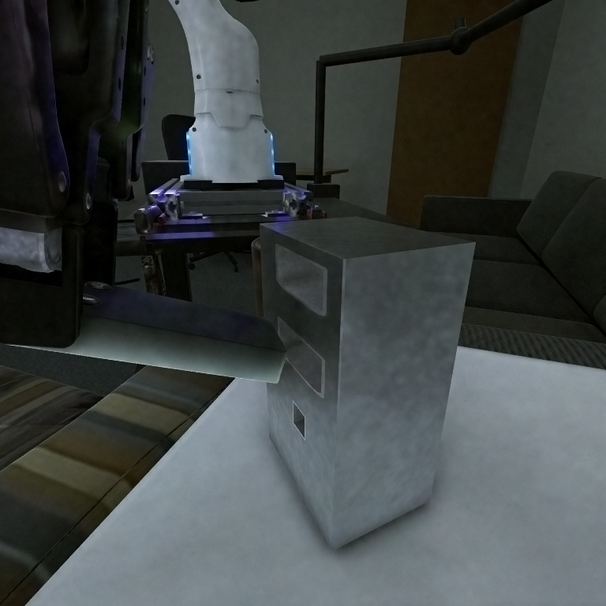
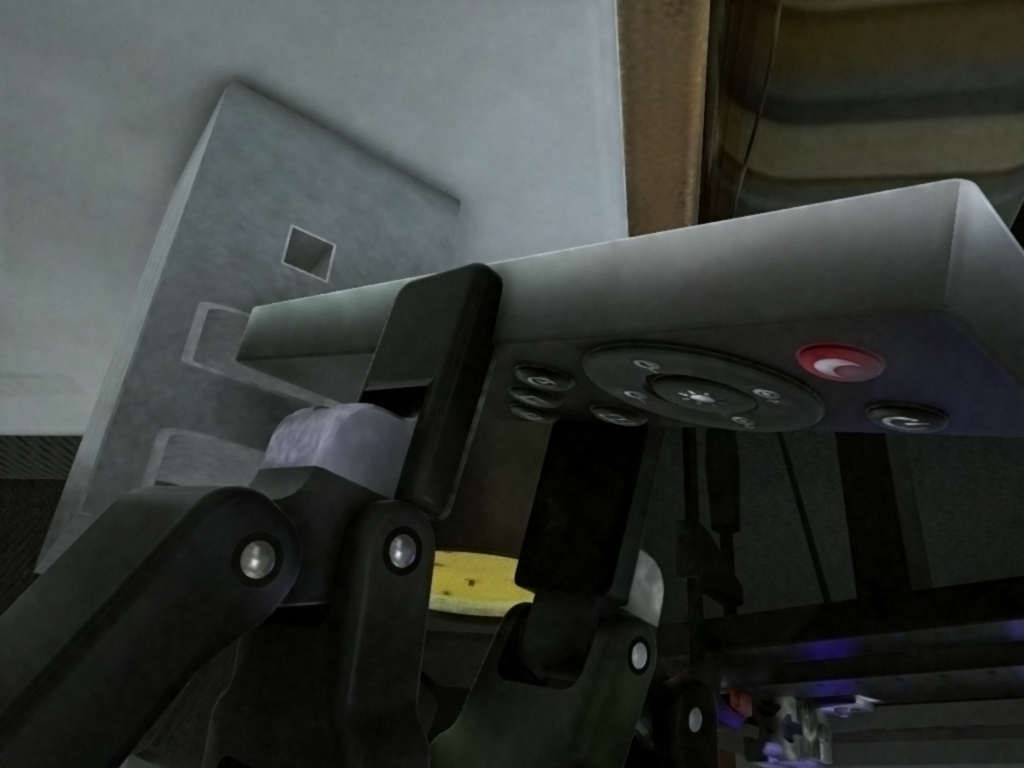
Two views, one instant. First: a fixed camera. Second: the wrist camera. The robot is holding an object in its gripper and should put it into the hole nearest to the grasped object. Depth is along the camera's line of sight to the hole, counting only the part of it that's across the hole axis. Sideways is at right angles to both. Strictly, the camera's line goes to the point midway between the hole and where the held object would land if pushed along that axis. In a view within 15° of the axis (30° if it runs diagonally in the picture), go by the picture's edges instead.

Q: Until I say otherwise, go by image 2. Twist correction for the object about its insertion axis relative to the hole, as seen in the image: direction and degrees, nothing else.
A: clockwise 2°
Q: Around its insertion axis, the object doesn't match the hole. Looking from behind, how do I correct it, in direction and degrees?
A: Clockwise by 2°
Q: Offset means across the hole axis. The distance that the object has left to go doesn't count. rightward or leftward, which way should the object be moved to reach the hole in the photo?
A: leftward
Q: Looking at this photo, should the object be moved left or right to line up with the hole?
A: It should be moved left.
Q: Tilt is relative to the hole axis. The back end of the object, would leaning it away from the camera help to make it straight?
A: Yes
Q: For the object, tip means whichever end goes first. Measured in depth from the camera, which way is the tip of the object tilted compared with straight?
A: Away from the camera
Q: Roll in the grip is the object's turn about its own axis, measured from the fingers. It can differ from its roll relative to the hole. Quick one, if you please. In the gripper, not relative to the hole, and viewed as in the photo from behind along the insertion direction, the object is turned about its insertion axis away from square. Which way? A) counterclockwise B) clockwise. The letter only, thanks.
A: A
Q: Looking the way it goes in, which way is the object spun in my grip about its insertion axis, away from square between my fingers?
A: Counterclockwise
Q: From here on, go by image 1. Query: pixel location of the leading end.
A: (273, 349)
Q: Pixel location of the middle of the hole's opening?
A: (298, 354)
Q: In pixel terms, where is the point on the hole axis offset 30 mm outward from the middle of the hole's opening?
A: (228, 371)
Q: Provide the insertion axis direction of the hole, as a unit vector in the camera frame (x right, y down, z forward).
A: [0.90, -0.16, 0.41]
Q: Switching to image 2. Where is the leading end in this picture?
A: (315, 361)
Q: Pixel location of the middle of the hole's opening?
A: (283, 361)
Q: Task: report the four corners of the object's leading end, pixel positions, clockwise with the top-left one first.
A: (253, 300), (388, 360), (372, 415), (231, 361)
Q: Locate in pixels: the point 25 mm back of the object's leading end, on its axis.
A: (372, 357)
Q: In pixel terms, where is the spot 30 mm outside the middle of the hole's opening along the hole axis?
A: (334, 306)
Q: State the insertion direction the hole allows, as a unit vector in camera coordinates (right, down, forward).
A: [-0.58, 0.38, 0.72]
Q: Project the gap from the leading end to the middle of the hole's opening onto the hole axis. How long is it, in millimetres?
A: 9 mm
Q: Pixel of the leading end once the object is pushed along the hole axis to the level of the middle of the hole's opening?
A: (300, 375)
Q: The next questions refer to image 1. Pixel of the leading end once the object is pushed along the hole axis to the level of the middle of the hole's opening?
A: (293, 344)
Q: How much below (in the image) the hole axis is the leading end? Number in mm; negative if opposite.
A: -5
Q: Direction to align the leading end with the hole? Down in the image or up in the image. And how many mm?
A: 5 mm down
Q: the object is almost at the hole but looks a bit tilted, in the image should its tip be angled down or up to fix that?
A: its tip should be angled up.
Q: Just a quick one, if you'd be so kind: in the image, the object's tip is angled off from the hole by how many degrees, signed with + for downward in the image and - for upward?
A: +22°
